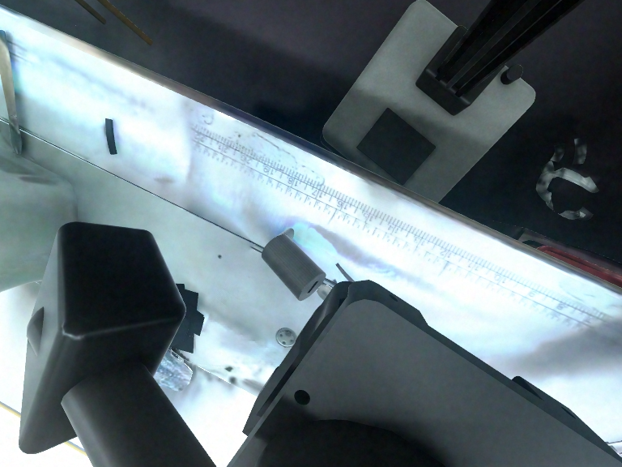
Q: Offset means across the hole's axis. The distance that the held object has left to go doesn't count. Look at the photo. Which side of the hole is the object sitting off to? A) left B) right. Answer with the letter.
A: B

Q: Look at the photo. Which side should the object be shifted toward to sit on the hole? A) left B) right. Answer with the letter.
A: A

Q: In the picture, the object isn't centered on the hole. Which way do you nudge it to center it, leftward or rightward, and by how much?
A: Leftward, 3.6 mm

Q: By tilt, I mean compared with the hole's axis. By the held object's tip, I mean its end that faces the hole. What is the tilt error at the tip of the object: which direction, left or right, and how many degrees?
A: Left, 6°
